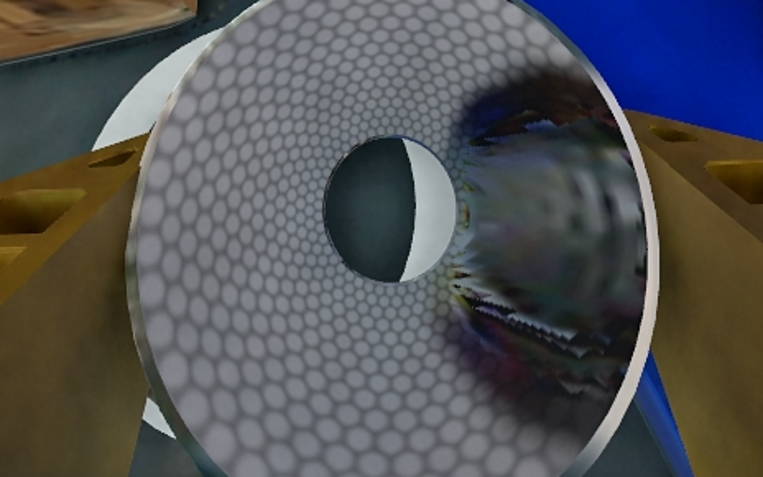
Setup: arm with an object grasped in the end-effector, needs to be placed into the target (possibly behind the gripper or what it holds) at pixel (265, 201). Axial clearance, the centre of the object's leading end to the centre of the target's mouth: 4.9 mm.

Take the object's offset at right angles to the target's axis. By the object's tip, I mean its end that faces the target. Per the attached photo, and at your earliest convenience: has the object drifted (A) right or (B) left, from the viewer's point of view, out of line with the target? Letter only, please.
A

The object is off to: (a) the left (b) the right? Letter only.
b

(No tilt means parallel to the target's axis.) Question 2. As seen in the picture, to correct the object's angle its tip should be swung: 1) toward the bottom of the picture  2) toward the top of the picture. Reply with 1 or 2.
2

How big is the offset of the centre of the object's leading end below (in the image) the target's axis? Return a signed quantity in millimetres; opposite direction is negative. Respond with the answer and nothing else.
+0.7

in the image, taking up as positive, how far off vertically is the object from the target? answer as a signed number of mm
-0.7 mm

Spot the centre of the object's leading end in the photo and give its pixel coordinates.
[390, 205]

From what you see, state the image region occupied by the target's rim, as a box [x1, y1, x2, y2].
[105, 48, 421, 399]

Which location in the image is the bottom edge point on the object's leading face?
[391, 294]

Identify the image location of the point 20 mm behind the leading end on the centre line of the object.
[390, 201]

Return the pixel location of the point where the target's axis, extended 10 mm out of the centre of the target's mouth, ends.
[255, 202]

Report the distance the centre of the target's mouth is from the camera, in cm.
13.6 cm

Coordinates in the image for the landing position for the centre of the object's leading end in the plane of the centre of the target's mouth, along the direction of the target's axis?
[390, 205]

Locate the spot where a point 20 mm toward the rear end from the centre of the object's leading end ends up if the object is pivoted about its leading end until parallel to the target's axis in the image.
[390, 207]
